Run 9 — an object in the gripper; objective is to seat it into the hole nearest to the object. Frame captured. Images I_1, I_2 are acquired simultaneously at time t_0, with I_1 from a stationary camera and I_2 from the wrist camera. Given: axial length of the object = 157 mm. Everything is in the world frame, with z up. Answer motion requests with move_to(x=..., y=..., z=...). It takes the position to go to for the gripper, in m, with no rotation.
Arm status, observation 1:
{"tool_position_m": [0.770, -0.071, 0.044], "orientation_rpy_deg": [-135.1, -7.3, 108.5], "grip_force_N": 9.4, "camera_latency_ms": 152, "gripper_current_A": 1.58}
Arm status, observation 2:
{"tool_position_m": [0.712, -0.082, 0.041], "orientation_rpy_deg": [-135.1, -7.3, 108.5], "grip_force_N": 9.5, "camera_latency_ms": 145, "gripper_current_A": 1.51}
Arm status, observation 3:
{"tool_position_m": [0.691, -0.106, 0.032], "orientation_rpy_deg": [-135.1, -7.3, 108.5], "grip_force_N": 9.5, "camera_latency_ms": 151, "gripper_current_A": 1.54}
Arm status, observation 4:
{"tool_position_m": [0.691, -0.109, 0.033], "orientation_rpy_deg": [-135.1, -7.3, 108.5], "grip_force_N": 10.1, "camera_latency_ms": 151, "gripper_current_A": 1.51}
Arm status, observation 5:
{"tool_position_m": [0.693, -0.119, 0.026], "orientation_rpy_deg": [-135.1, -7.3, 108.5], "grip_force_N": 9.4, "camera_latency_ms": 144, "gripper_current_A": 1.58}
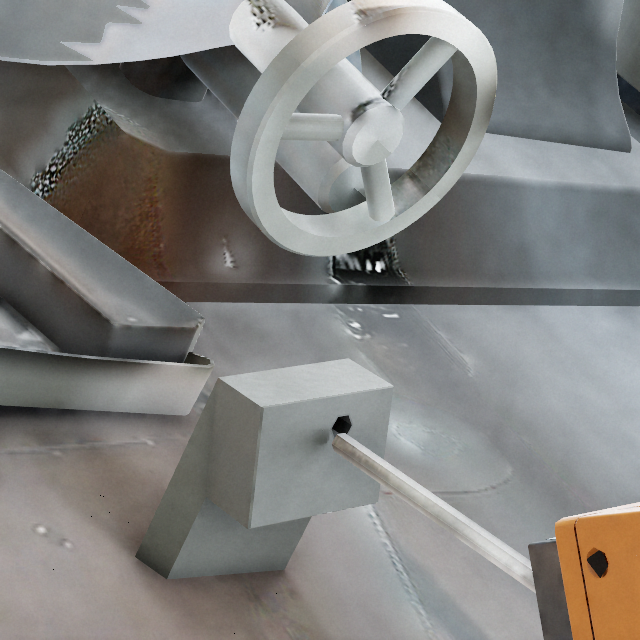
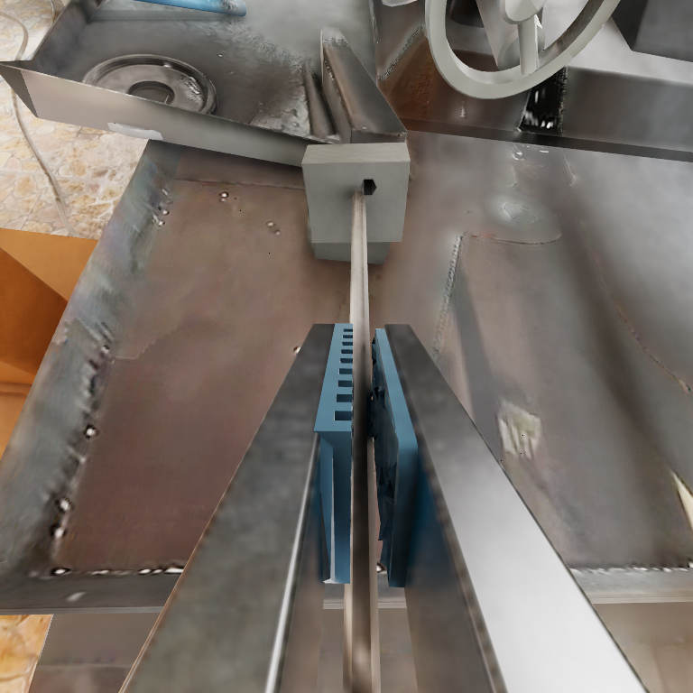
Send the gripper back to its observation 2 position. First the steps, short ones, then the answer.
Now at [0.693, -0.119, 0.026]
Move by [0.019, 0.037, 0.015]
x: 0.693 + 0.019 = 0.712
y: -0.119 + 0.037 = -0.082
z: 0.026 + 0.015 = 0.041
So: move_to(x=0.712, y=-0.082, z=0.041)
